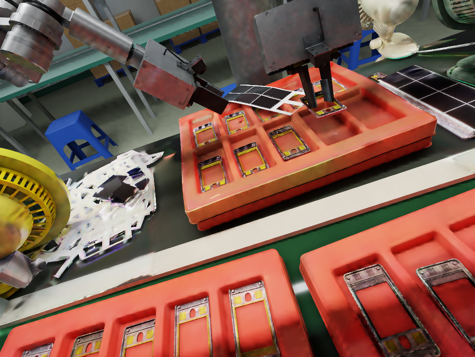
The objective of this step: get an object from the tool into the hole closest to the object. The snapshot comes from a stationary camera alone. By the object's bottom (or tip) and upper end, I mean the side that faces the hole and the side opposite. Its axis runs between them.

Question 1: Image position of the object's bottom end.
[321, 105]
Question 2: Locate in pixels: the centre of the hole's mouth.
[326, 120]
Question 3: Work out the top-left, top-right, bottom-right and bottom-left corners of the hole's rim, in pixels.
[296, 112], [325, 101], [364, 131], [327, 145]
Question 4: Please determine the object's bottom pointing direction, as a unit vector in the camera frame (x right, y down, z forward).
[0.30, 0.74, 0.60]
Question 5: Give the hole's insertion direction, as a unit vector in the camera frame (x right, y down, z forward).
[0.28, 0.69, 0.67]
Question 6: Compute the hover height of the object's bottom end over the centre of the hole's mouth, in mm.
31.3
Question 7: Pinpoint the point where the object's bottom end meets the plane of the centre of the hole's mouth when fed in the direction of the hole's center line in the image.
[321, 119]
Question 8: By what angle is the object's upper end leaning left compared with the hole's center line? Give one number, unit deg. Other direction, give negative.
+2
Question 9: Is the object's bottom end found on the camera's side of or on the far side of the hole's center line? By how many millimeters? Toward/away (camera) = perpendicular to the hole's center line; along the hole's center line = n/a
Hard to tell from this view: probably between 1.0 mm to the camera's side and 13.0 mm to the far side. I'd look again from closer, or from another side.
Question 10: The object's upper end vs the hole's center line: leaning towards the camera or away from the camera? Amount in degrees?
4° away
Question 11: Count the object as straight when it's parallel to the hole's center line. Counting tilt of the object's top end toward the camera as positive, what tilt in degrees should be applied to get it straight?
4°
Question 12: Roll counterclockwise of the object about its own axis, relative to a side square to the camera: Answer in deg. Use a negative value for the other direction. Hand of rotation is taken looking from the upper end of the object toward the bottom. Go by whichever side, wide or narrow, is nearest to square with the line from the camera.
+20
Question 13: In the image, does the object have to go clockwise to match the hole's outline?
No.
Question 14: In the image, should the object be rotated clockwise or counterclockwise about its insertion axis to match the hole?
counterclockwise
